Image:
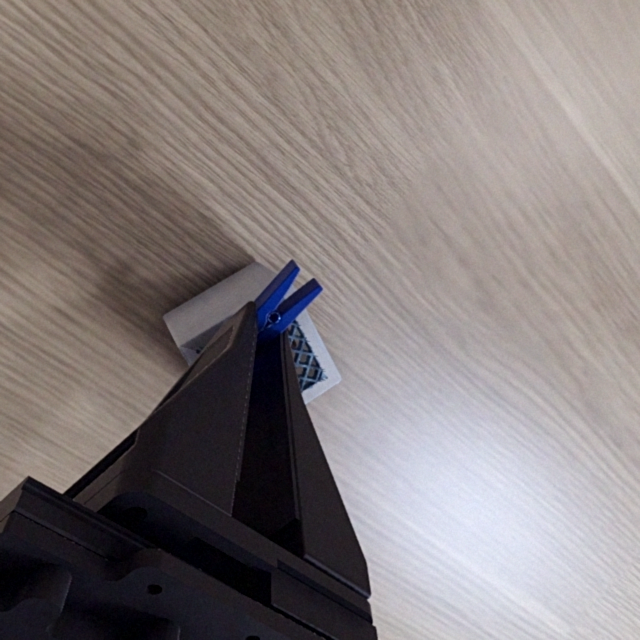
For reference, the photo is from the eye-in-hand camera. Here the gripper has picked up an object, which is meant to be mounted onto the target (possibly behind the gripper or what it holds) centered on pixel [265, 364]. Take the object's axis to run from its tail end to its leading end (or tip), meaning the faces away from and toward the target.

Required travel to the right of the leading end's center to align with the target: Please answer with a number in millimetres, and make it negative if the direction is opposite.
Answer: 4.2
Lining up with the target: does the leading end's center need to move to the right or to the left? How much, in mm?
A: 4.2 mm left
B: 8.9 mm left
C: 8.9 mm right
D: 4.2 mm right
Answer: D
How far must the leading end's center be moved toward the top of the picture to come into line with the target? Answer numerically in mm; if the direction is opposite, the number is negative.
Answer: -14.0
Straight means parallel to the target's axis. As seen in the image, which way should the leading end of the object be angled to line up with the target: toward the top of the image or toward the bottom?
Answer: bottom
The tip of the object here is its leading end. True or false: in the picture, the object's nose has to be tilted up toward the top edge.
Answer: False
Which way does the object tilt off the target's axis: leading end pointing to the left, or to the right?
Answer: Right
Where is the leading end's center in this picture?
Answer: [254, 325]
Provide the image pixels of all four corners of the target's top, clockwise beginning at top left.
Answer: [176, 346], [290, 278], [343, 380], [240, 447]
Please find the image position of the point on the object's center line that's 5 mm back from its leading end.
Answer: [256, 331]
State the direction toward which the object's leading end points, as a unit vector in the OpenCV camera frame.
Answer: [-0.24, -0.37, 0.90]
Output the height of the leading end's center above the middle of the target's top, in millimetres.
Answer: 4.1 mm
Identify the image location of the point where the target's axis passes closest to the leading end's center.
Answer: [268, 368]
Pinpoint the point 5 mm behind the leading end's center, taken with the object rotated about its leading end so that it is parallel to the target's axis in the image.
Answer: [258, 329]
